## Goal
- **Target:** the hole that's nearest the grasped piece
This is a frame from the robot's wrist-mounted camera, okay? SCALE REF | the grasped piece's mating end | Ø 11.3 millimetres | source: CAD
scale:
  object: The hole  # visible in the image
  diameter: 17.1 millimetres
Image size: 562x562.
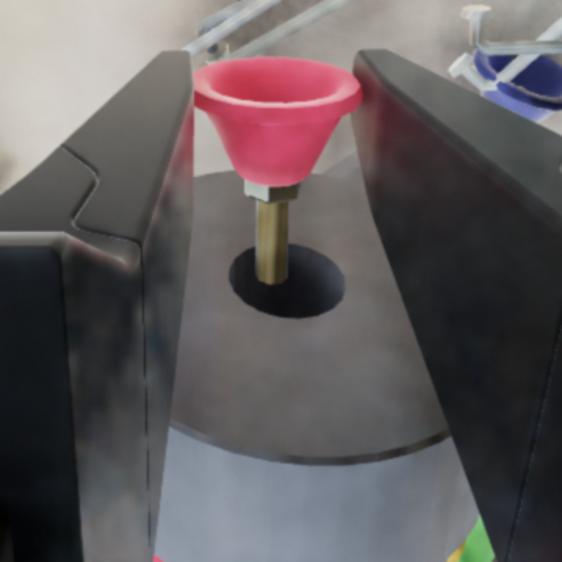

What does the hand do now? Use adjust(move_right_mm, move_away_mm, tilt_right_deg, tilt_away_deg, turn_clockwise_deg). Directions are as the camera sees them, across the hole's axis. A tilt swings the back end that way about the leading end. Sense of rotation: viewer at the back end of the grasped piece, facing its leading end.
adjust(2.2, 6.4, 3, -7, 0)
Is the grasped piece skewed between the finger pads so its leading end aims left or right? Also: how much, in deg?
0°
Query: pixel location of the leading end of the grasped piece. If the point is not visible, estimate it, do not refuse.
(271, 275)
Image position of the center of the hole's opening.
(286, 278)
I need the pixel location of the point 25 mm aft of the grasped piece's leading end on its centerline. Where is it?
(273, 103)
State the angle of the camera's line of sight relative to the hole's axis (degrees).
53°
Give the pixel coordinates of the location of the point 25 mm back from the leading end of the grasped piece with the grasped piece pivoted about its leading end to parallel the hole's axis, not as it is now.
(281, 113)
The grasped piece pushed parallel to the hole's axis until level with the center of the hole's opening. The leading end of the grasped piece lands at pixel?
(269, 305)
